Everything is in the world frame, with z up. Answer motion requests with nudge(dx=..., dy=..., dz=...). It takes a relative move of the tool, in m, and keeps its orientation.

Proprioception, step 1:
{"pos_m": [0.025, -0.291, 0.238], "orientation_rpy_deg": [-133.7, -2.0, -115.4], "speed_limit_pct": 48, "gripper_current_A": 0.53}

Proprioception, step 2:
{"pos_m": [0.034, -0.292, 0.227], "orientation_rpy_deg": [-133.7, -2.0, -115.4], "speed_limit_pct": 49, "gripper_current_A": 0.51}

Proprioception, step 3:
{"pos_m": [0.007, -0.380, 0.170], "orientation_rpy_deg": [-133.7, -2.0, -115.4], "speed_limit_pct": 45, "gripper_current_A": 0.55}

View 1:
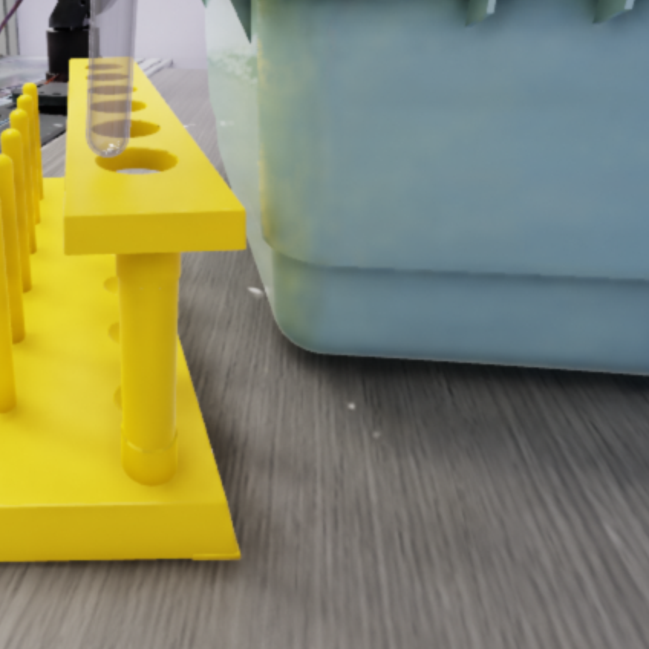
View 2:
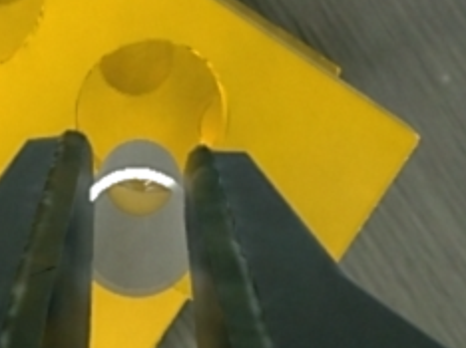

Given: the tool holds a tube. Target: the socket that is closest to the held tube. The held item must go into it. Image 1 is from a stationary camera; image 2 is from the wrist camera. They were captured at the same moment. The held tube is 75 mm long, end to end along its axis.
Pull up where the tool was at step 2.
[0.034, -0.292, 0.227]
